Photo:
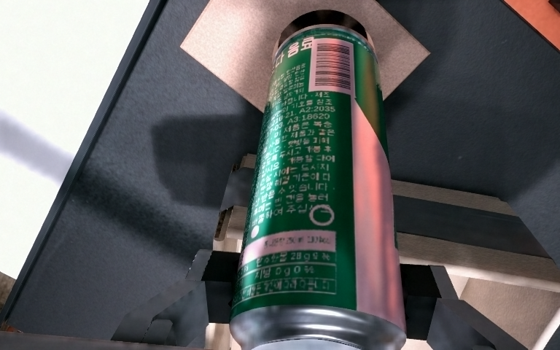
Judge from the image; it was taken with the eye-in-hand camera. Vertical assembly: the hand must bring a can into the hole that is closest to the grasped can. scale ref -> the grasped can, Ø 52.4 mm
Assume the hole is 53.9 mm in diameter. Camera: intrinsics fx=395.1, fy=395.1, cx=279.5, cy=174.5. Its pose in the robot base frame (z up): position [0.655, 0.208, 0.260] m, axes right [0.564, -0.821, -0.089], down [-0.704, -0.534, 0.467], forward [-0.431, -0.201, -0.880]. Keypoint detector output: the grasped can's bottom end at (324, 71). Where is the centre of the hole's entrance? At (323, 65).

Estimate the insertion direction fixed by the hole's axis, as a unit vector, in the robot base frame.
[0.00, 0.00, -1.00]

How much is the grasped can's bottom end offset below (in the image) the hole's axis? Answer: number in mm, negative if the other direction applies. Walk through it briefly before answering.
Leading end at (324, 71), hole at (323, 65)
Gap along the axis ≈ 12.0 mm
Pushed straight in, it lands at (324, 65)
Its miss has a component of 0.5 px down in the image
Scale that way ≈ 1.95 px/mm
Offset = 0.5 / 1.95 = 0.3 mm
So: +0.3

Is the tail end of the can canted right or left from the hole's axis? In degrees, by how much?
1 degree left

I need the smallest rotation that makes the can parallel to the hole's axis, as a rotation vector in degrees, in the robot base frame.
[-13, 20, 0]

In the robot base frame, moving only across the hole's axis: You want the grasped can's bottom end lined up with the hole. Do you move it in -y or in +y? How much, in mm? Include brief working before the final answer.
Move right ≈ -0.7 mm, along [0.57, -0.82, 0.00]
Move down in the image ≈ -0.2 mm, along [-0.82, -0.57, 0.00]
y: -0.7 × -0.82 + -0.2 × -0.57 = 0.7 mm
So: 0.7 mm +y

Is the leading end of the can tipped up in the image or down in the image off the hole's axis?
Up

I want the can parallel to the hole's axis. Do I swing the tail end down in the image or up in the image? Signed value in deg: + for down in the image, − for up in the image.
-24

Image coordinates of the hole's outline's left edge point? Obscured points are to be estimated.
(271, 64)

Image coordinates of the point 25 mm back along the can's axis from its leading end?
(323, 105)

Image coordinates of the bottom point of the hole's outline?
(320, 114)

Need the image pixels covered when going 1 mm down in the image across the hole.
1.9
